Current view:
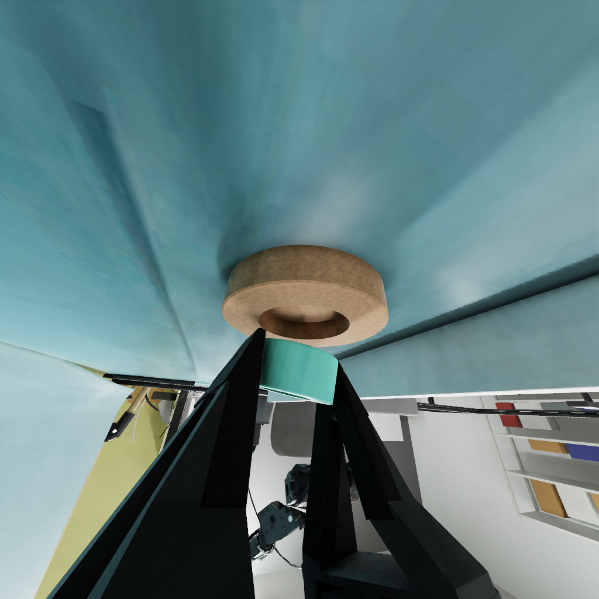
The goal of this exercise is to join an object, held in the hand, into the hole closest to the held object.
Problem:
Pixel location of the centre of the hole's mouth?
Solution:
[303, 325]
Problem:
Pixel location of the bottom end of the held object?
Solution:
[295, 353]
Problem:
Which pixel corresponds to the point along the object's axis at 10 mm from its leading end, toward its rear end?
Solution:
[290, 373]
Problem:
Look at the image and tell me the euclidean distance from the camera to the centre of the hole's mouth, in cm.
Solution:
10.6 cm
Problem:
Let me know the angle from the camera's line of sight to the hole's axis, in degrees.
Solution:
68.6
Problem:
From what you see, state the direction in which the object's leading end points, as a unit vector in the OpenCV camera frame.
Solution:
[0.22, -0.86, 0.45]
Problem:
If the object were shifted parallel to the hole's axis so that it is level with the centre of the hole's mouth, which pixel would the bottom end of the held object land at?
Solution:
[296, 328]
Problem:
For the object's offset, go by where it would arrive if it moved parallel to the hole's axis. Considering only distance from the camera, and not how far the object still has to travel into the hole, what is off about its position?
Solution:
It is too far from the camera
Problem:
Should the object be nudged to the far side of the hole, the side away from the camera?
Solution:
No
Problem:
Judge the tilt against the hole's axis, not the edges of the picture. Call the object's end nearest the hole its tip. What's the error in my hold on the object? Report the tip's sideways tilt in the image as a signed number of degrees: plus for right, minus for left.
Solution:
9.5°
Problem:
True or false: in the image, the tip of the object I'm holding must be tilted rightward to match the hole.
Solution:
False
